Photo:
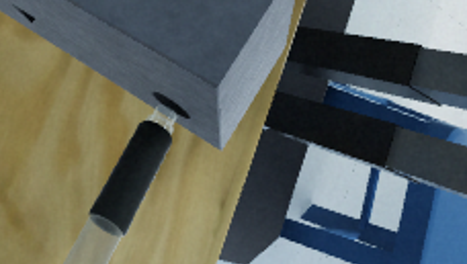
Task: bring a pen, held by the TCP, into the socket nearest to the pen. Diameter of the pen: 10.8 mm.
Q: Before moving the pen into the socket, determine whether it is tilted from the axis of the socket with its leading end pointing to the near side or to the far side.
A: Far side

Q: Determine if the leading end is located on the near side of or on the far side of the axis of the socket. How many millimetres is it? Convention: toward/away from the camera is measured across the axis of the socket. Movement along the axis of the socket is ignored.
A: Can't tell exactly from this view: somewhere between 4.0 mm to the near side and 9.0 mm to the far side. I'd look again from closer, or from another side.
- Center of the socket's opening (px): [170, 105]
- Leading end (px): [166, 112]
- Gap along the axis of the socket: 1.3 mm
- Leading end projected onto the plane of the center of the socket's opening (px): [169, 108]
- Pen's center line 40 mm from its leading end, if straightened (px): [86, 233]
